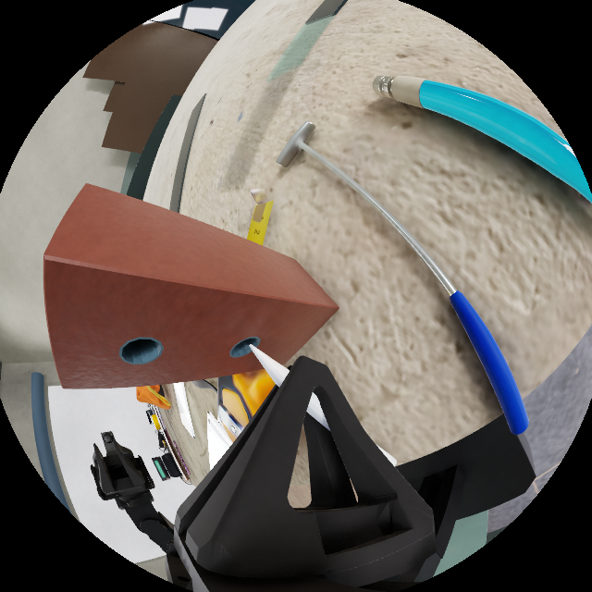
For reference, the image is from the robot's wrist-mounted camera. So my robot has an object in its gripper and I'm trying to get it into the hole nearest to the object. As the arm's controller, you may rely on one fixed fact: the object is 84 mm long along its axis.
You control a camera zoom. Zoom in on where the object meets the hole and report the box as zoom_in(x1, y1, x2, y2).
zoom_in(220, 290, 320, 390)
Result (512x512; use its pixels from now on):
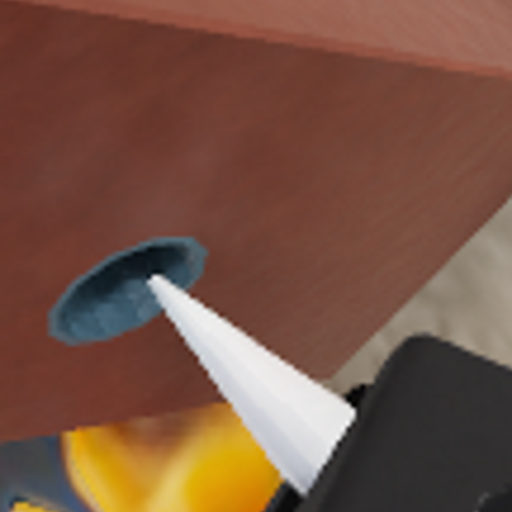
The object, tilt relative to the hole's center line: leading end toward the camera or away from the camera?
Toward
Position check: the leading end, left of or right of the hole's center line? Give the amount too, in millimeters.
Right, 2.2 mm
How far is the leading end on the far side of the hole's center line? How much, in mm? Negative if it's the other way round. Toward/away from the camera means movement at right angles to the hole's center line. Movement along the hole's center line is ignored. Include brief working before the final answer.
Leading end at (152, 278), hole at (128, 292)
Gap along the axis ≈ 1.3 mm
Pushed straight in, it lands at (144, 265)
Its miss has a component of 15.4 px toward the camera
Scale that way ≈ 5.43 px/mm
Offset = 15.4 / 5.43 = 2.8 mm
=> -2.8
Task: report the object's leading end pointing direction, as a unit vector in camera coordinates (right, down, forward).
[-0.72, -0.68, 0.15]
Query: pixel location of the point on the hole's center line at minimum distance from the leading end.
(135, 305)
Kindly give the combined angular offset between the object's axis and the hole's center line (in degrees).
21 degrees
